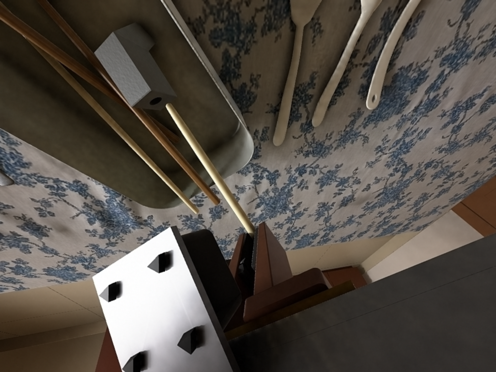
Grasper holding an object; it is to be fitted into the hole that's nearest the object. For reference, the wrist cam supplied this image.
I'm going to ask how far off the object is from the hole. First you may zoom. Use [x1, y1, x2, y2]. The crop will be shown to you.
[110, 50, 210, 150]
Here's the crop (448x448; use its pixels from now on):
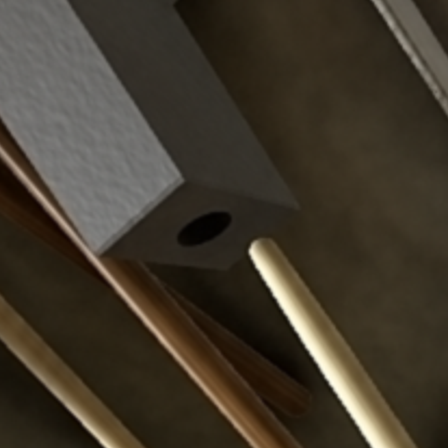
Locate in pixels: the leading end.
[259, 244]
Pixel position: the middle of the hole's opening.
[204, 229]
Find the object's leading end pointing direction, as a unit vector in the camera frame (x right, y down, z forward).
[-0.55, -0.83, -0.07]
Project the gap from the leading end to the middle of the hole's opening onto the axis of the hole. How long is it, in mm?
4.9 mm
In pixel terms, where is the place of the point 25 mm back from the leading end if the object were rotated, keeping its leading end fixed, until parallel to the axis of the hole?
[362, 404]
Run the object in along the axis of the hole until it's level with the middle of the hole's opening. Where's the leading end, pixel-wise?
[238, 211]
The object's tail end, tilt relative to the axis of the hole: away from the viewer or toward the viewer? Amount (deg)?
toward, 7°
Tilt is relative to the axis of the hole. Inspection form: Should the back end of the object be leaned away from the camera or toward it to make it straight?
The back end should be leaned 7° away from the camera.
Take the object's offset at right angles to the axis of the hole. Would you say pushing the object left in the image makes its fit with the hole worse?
No
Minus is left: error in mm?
5.1 mm
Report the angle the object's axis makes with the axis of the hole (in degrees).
7°
